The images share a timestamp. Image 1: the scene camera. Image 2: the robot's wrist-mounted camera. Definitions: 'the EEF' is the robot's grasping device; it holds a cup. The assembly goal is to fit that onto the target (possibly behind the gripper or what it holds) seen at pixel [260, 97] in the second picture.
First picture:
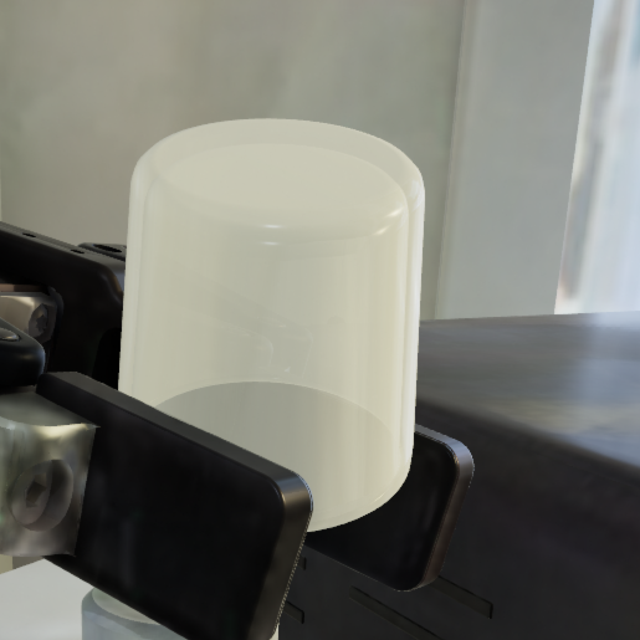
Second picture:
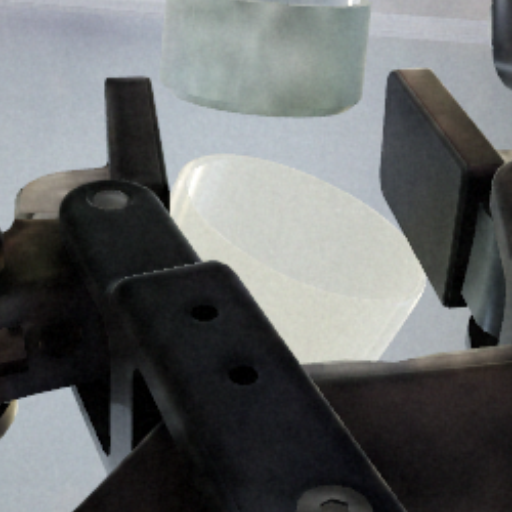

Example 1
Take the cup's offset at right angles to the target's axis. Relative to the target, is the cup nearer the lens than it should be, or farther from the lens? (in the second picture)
Farther
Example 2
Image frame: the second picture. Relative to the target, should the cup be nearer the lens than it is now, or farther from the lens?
Nearer
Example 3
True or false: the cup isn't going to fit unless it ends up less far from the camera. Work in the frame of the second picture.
True
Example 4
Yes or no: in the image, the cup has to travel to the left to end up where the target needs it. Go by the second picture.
Yes
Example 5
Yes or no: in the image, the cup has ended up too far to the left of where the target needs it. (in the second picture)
No
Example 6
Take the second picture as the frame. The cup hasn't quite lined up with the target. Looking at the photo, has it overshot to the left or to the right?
It has overshot to the right.
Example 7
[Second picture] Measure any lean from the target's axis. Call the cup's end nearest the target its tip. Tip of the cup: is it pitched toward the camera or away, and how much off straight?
Toward, 7°
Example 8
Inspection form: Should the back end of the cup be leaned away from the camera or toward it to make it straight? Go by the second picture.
The back end should be leaned 7° toward the camera.
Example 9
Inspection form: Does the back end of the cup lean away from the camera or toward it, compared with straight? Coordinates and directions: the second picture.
The back end leans 7° away from the camera.
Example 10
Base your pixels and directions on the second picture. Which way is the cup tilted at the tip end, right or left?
Right
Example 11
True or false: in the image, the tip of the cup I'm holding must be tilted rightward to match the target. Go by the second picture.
False
